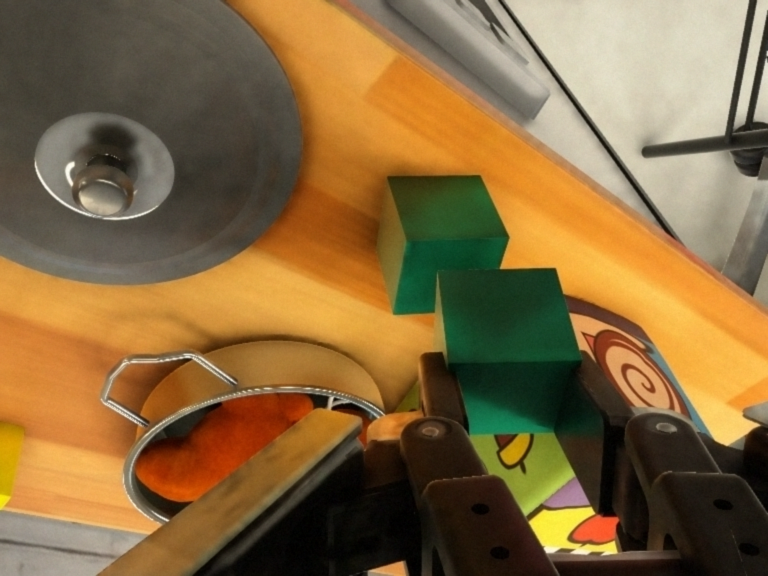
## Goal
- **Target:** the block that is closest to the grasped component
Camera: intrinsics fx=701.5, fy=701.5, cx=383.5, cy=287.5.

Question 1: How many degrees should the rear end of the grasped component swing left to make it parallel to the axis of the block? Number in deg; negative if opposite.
-9
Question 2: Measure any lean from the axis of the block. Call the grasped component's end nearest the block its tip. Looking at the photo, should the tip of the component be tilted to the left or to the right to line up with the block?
To the left.
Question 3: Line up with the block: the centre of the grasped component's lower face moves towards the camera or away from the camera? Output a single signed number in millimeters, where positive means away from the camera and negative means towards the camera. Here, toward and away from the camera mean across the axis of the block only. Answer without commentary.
3.4
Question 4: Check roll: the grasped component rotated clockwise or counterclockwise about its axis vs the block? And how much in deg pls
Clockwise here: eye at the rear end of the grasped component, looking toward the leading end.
counterclockwise, 7°
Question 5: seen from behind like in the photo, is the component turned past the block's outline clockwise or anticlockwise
anticlockwise
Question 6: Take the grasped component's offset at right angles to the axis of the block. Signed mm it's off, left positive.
-7.6 mm
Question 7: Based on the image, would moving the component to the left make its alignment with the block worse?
No
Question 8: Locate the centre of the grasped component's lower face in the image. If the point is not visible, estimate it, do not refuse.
(491, 307)
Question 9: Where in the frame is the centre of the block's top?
(449, 278)
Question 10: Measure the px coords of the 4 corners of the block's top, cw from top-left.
(406, 239), (511, 236), (487, 311), (392, 316)
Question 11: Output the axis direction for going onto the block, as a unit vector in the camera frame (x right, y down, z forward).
[-0.18, -0.70, 0.69]
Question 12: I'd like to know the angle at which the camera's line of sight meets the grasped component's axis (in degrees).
48°
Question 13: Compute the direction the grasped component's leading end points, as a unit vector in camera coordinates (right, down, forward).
[-0.03, -0.72, 0.70]
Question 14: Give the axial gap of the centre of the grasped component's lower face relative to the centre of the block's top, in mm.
18.3 mm
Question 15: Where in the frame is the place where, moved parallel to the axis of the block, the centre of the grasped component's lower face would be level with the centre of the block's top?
(472, 260)
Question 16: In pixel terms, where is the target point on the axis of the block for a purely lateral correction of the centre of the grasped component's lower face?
(466, 325)
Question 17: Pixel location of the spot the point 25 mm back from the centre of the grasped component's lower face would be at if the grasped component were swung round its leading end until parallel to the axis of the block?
(521, 384)
